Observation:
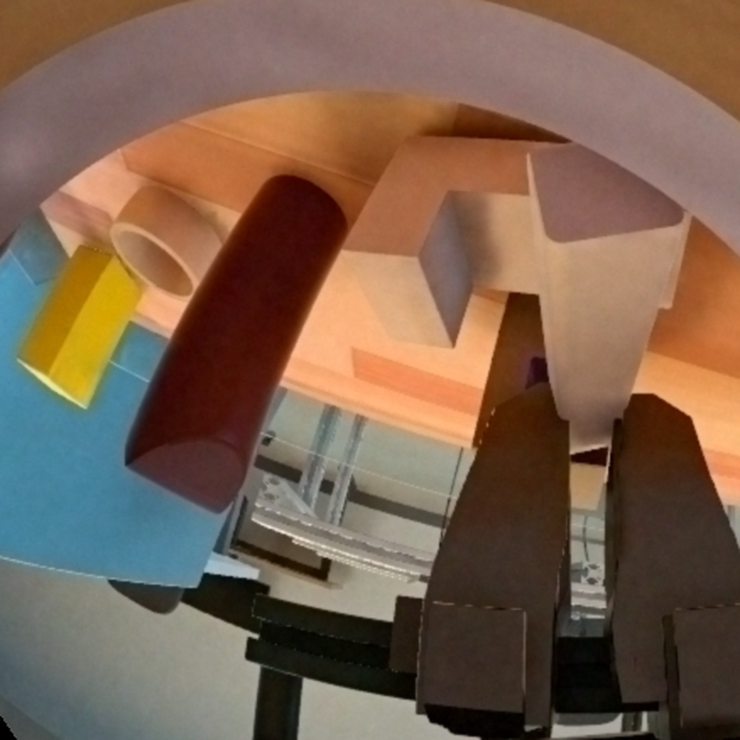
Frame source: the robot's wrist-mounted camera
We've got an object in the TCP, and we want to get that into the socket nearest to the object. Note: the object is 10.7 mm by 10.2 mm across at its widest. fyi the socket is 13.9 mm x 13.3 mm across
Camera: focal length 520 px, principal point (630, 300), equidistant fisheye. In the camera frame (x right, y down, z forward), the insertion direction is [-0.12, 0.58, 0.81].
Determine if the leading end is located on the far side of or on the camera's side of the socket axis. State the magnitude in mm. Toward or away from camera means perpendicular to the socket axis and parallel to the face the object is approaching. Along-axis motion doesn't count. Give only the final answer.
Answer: camera's side, 9.2 mm

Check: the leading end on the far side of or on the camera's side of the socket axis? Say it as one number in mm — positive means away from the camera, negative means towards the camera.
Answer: -9.2

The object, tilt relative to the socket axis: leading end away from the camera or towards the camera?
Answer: away

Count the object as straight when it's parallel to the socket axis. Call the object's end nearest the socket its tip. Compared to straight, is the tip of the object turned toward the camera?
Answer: No

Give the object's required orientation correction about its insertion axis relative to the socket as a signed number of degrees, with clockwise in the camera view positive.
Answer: 20°

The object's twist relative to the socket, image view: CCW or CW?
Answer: CCW

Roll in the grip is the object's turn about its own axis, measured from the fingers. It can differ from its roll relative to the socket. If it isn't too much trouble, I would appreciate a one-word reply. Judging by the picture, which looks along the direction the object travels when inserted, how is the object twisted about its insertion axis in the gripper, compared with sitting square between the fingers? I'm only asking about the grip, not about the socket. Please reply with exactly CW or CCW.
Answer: CCW

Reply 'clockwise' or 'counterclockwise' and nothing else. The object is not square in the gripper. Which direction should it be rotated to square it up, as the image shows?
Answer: clockwise

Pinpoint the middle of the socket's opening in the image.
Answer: (559, 388)

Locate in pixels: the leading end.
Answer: (584, 425)

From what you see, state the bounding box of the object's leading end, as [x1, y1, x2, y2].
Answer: [552, 396, 617, 456]

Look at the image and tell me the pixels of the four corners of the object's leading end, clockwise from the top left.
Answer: (552, 407), (605, 396), (617, 444), (563, 456)

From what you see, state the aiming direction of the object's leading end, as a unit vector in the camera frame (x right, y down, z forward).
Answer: [-0.10, 0.48, 0.87]

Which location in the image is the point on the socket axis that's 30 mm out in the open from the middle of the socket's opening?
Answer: (559, 305)

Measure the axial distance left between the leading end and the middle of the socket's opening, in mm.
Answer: 2.9 mm

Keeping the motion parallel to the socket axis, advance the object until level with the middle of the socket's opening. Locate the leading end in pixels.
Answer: (584, 431)

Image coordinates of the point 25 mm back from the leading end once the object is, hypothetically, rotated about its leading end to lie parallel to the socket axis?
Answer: (591, 365)

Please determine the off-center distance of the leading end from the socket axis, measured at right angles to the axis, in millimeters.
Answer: 10.7 mm
